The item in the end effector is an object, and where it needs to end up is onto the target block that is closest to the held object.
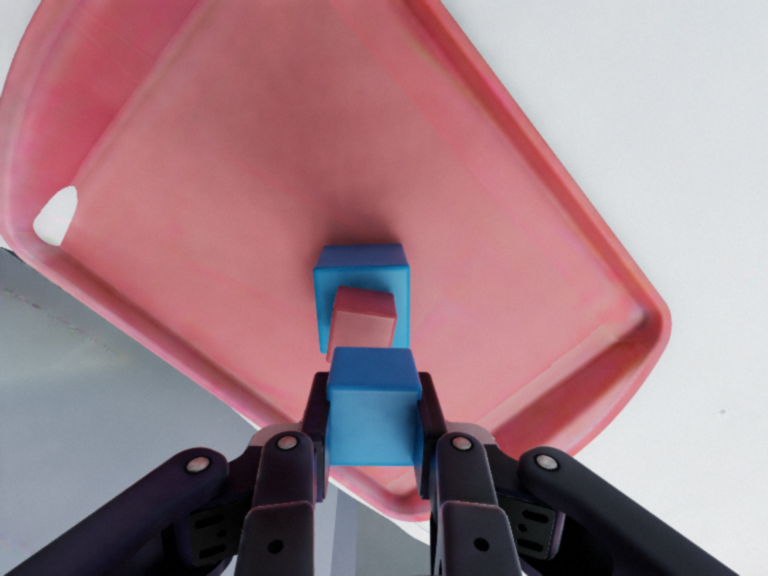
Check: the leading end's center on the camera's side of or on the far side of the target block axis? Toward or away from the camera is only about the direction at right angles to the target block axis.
far side
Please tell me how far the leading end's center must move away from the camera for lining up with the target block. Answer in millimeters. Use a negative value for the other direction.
-1.5
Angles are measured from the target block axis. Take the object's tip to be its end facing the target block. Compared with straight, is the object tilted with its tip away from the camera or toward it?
It's tilted with its tip away from the camera.
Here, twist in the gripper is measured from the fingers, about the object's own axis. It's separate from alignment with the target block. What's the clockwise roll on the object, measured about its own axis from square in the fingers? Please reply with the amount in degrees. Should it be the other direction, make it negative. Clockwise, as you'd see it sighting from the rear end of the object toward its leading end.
1
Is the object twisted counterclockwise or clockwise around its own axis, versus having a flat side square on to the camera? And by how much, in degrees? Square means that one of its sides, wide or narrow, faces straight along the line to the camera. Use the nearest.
3° clockwise
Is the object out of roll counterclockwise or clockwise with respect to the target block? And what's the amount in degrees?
7° counterclockwise
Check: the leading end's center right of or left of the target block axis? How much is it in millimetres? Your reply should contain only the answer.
4.8 mm right
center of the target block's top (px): (360, 340)
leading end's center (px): (371, 380)
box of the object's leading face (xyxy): [333, 344, 411, 414]
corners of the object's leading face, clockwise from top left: (334, 344), (411, 346), (407, 414), (333, 413)
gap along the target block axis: 28.9 mm
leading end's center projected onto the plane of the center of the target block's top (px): (371, 343)
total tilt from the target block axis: 5°
